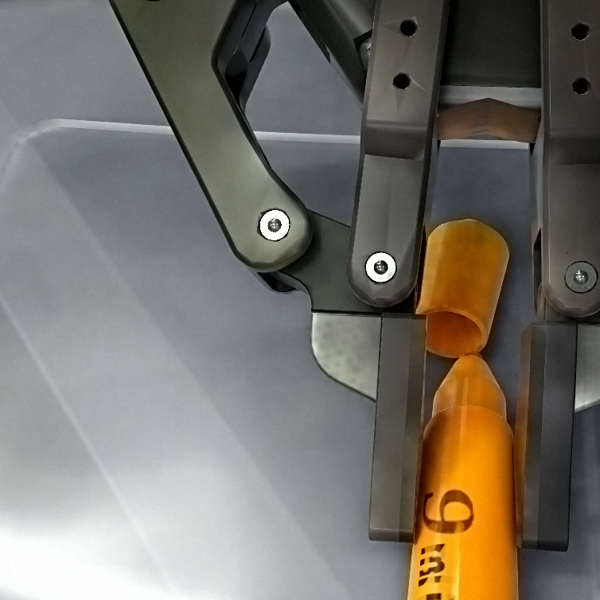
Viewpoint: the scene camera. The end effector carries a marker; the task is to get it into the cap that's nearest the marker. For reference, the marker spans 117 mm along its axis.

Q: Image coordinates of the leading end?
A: (468, 354)

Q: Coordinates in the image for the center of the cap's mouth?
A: (449, 333)

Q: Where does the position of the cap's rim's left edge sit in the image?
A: (416, 326)

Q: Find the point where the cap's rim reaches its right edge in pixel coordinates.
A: (481, 340)

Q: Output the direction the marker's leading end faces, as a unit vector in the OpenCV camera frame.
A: [0.10, -0.63, 0.77]

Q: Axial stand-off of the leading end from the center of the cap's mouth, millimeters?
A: 4 mm

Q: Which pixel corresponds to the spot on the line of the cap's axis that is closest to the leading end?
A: (445, 348)

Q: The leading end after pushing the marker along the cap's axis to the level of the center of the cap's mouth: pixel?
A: (472, 339)

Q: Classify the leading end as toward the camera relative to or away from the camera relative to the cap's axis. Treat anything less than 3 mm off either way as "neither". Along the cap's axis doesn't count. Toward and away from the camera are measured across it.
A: neither

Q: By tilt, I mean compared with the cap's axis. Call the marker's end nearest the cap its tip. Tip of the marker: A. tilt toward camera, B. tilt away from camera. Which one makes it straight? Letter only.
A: A

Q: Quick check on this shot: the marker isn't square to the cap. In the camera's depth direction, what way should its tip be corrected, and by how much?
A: Toward the camera, 13°

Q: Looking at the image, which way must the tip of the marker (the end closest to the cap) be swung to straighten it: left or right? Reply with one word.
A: right
